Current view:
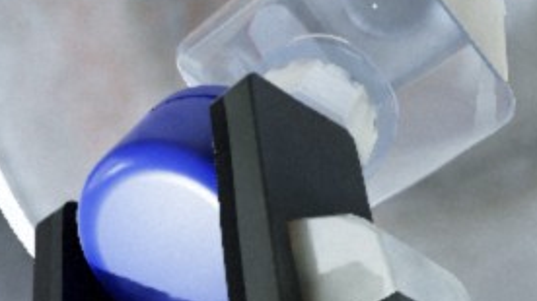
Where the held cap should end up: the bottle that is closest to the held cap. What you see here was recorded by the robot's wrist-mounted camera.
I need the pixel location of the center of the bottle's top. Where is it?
(291, 152)
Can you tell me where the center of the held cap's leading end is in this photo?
(225, 179)
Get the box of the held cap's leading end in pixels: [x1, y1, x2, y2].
[134, 85, 325, 268]
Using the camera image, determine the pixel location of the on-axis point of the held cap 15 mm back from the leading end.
(188, 226)
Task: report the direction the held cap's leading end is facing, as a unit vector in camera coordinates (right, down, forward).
[0.43, -0.33, 0.84]
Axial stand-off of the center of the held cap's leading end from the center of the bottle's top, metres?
0.0252 m
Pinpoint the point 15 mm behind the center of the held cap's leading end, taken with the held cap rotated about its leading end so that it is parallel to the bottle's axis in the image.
(197, 216)
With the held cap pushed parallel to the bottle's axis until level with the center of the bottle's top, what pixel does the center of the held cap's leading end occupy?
(261, 130)
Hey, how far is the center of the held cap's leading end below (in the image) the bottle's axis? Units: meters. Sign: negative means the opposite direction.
-0.0037
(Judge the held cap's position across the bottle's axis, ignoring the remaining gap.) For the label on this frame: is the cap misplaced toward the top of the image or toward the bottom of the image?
Top
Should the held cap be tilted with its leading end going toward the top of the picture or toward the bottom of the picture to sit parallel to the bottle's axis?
down
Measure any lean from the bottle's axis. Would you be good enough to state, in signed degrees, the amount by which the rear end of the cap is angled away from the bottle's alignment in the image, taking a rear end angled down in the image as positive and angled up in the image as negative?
+6.8°
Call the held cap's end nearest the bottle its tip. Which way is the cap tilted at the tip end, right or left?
Right
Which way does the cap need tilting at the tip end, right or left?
Left
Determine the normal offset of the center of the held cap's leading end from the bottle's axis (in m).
0.0066
